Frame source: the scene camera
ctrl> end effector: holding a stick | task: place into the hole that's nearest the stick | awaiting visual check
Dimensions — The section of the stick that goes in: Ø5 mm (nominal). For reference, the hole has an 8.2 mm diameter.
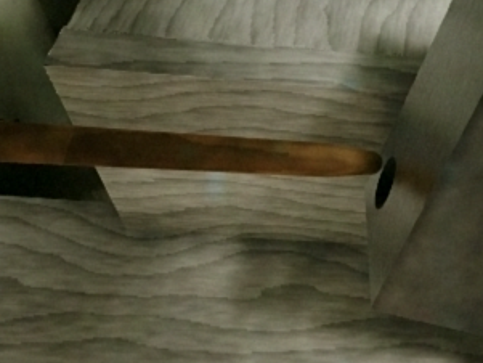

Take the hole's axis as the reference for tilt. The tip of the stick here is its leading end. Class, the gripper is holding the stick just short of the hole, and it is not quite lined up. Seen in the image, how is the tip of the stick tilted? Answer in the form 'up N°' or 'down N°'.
up 13°
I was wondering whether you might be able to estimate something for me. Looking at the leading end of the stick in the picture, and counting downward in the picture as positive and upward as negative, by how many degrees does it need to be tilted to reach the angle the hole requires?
+13°
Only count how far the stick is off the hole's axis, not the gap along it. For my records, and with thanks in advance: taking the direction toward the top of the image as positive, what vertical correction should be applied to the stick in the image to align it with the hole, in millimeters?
-2.6 mm
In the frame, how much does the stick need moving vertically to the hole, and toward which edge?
2.6 mm, toward the bottom edge
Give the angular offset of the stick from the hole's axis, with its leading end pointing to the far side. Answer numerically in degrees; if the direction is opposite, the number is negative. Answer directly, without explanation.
5
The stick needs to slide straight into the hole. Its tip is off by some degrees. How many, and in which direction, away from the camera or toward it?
5 degrees, away from the camera.
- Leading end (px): (381, 163)
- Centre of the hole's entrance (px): (385, 182)
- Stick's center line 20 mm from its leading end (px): (245, 155)
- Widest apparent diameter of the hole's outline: 55 px
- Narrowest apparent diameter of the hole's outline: 14 px
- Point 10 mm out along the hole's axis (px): (320, 162)
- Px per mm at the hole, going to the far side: 1.7
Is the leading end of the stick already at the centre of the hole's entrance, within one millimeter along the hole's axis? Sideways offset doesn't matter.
Yes
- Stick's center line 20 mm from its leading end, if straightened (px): (250, 122)
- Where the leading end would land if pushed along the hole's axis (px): (387, 165)
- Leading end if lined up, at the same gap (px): (380, 180)
